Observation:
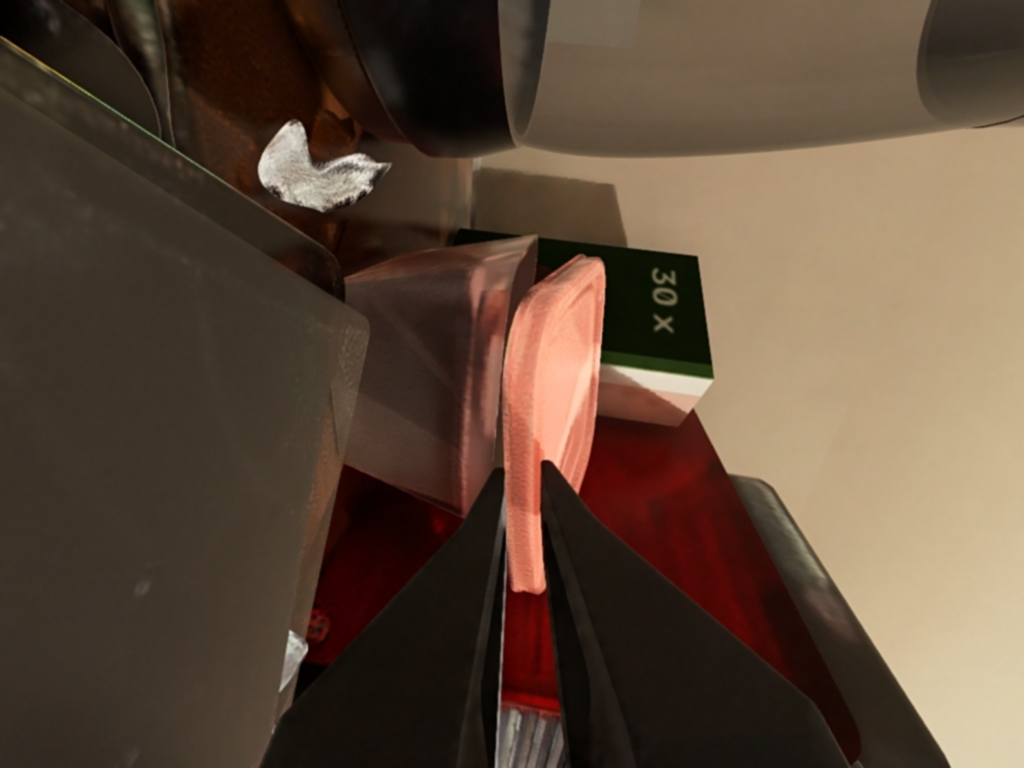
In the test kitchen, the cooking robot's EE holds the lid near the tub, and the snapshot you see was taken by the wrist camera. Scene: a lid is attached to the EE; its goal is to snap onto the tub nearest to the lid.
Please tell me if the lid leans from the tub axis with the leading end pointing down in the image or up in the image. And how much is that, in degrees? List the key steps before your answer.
Leading end at (555, 407)
10 mm back along its center line: (580, 410)
If it were straight, that would be at (580, 410)
The difference has a component of 0.2 px up in the image
At about 2.6 px/mm, that's 0.2 / 2.6 = 0.1 mm
Its back end leans asin(0.1 / 10) = 1° that way, so its leading end points down in the image
Answer: down, 1°
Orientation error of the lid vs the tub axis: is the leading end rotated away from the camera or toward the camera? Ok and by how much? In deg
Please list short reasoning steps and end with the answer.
If it were straight, the lid would be seen about 92° from end-on
It's seen about 78° from end-on
Its back end leans 92 - 78 = 14° toward the camera, so its leading end points away from the camera
Answer: away, 14°
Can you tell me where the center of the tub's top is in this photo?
(516, 369)
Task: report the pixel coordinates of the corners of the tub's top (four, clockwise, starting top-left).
(540, 228), (518, 410), (484, 555), (509, 271)
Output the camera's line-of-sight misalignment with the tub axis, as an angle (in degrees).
86°
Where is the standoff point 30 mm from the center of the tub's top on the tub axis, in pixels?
(590, 379)
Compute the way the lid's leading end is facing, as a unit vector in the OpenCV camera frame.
[-0.94, -0.13, 0.32]
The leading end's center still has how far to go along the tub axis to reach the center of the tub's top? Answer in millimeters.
17.6 mm
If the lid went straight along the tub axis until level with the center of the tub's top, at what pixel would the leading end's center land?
(510, 400)
